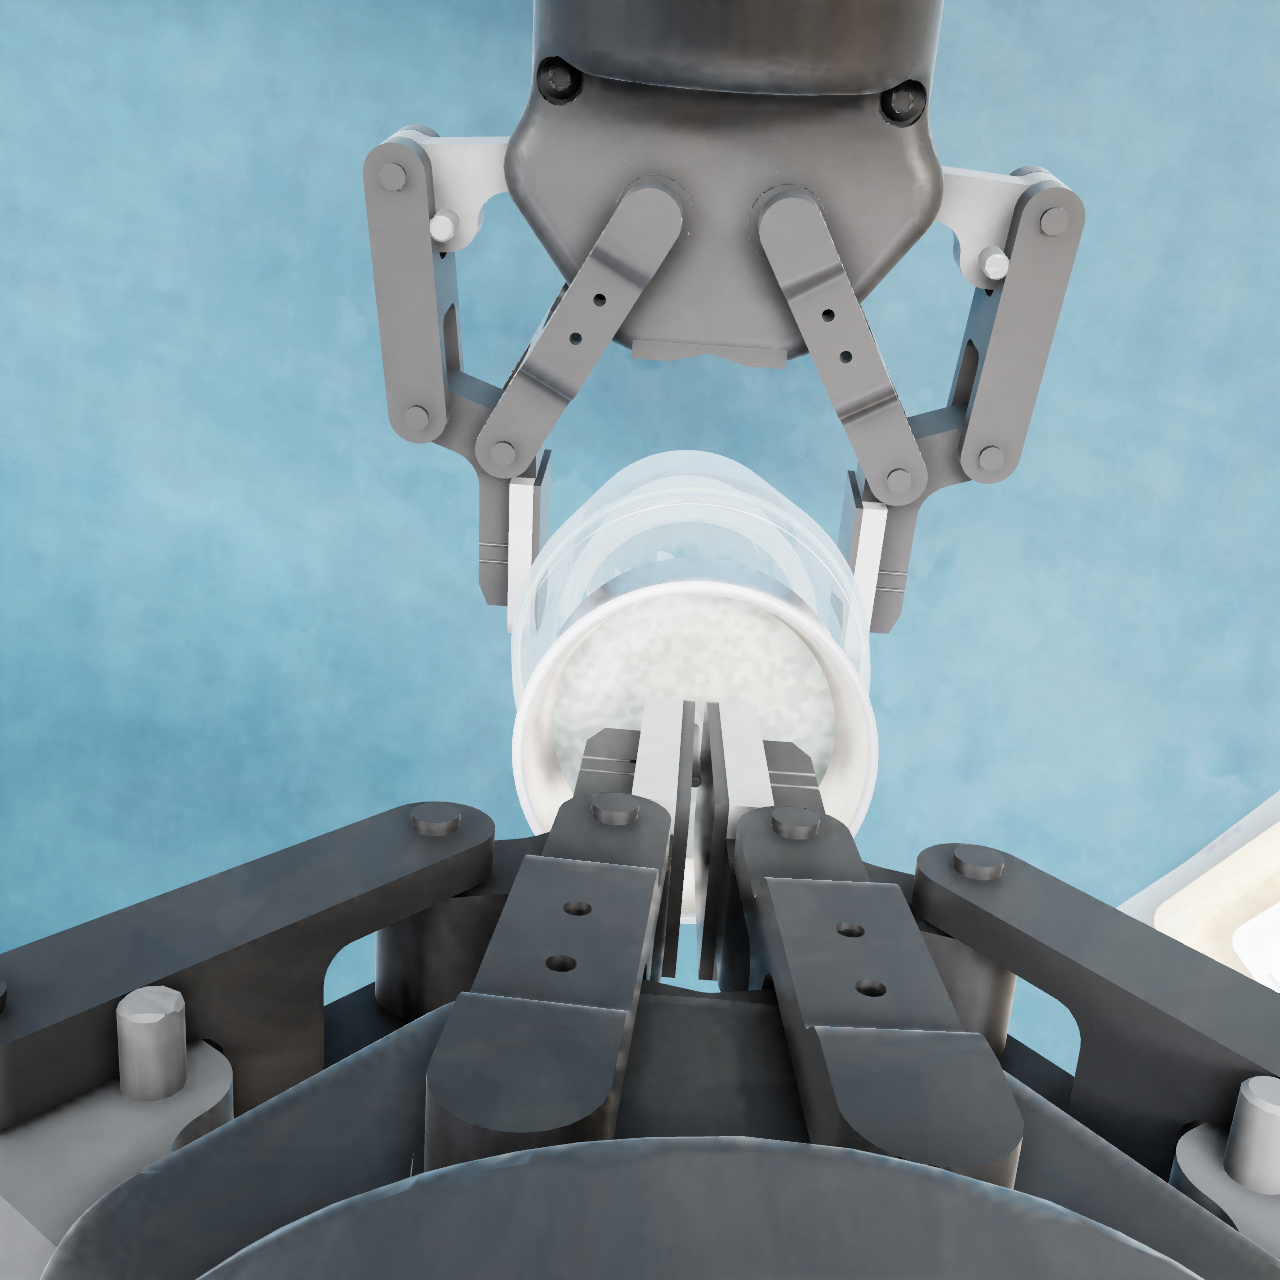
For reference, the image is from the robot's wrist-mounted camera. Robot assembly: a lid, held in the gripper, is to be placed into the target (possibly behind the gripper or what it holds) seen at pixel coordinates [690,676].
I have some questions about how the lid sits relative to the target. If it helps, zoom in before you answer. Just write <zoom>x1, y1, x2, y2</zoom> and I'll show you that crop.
<zoom>370, 270, 1000, 900</zoom>
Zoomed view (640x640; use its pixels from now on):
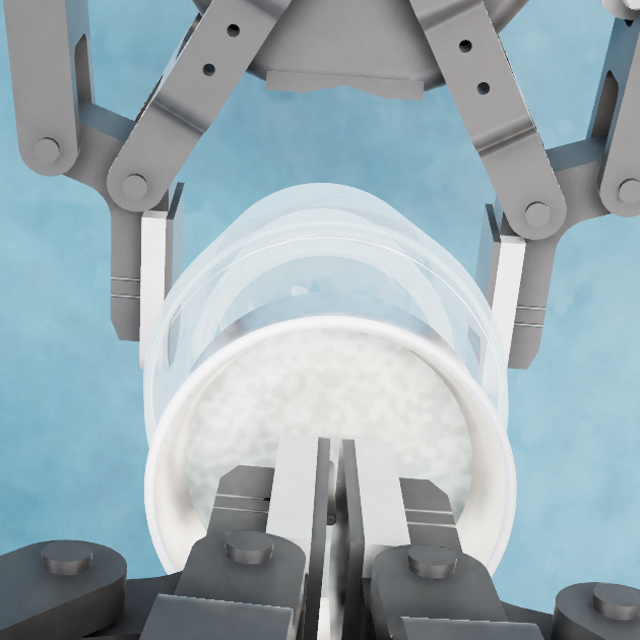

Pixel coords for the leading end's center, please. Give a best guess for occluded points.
[328, 444]

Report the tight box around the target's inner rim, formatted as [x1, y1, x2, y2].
[165, 252, 486, 568]

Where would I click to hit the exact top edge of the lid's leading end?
[329, 291]

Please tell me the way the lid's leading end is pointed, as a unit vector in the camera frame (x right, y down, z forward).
[0.03, -0.29, 0.96]

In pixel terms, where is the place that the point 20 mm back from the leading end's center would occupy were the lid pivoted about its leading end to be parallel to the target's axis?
[329, 473]

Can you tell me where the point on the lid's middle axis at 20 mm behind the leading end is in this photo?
[329, 492]

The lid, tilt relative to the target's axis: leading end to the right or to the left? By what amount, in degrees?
0°

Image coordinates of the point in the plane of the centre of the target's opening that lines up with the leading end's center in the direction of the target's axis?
[326, 414]

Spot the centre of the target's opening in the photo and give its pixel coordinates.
[325, 413]

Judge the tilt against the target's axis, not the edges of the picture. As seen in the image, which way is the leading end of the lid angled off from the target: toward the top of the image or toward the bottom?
top

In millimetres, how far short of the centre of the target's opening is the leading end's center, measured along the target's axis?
Can't tell exactly when looking along the axis: roughly 4 to 29 mm. A side view would settle it.
